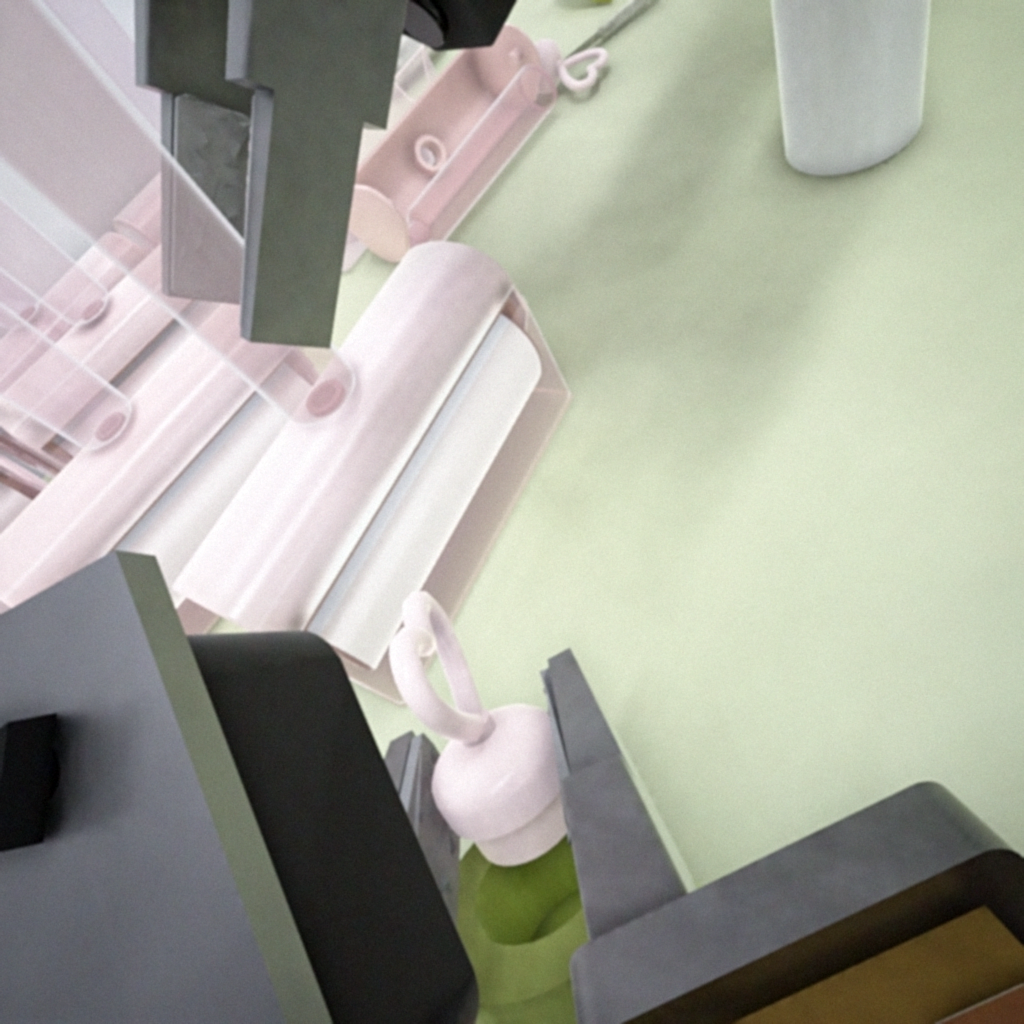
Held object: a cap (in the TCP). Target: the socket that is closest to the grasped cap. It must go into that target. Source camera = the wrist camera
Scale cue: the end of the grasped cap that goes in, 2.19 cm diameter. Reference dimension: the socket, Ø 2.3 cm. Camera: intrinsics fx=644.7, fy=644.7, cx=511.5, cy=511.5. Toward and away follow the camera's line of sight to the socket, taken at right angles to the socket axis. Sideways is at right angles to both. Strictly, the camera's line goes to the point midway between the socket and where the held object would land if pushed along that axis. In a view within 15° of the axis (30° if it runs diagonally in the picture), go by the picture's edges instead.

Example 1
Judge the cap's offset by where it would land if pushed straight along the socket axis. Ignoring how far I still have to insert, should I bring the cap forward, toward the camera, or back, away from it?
I should bring it forward.
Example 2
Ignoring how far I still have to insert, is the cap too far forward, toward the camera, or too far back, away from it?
It's too far back.
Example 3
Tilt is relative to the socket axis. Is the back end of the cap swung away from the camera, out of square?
No
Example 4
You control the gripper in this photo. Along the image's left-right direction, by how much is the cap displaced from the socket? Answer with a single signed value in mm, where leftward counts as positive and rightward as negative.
-4 mm
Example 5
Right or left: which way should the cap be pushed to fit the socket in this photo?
It should be pushed to the left.
